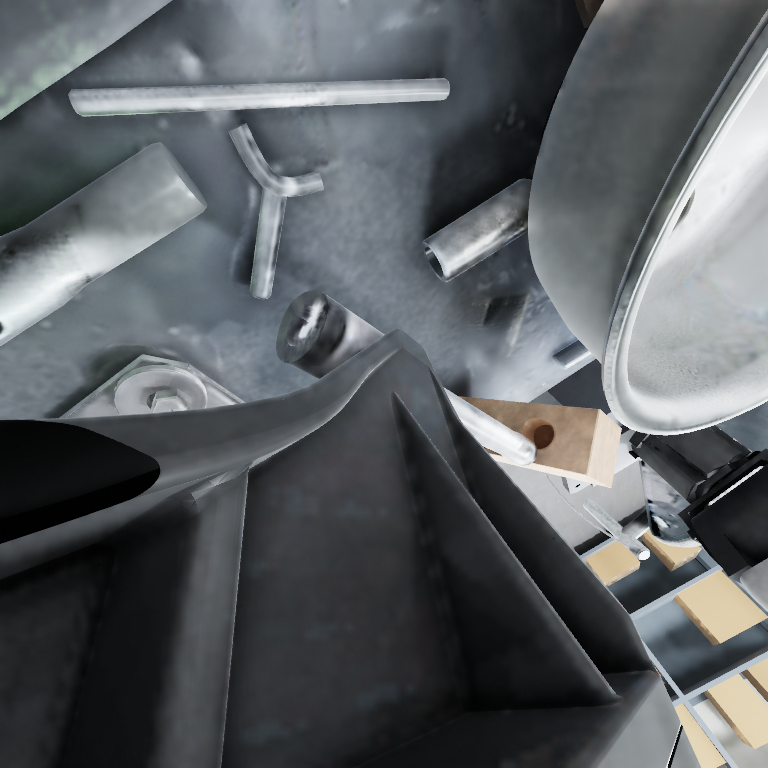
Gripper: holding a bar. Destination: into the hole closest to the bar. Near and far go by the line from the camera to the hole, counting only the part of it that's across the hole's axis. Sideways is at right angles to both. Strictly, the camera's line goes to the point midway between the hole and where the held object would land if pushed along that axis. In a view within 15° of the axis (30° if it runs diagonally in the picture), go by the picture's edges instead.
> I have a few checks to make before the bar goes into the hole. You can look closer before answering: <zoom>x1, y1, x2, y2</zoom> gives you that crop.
<zoom>450, 380, 590, 520</zoom>
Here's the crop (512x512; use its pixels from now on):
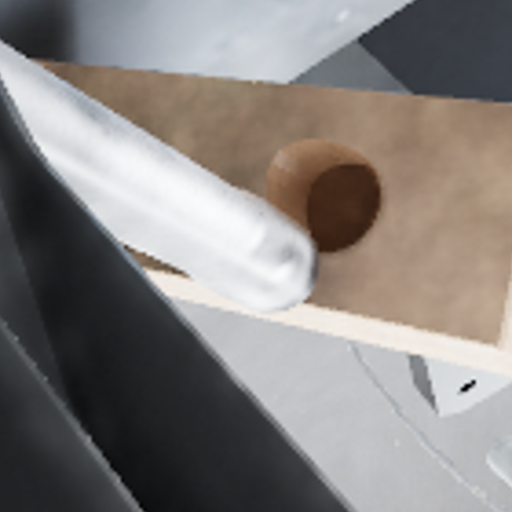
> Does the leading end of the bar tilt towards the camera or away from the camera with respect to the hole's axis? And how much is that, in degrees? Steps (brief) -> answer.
If it were straight, the bar would be seen about 28° from end-on
It's seen about 24° from end-on
Its back end leans 28 - 24 = 4° towards the camera, so its leading end points away from the camera
=> 4 deg away
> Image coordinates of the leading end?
x=264, y=259
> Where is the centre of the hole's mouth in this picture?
x=319, y=193
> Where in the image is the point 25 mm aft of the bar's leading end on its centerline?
x=183, y=213
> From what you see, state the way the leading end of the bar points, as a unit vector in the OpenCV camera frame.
[0.64, 0.34, 0.69]
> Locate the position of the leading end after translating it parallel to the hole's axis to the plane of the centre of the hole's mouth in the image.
x=275, y=264
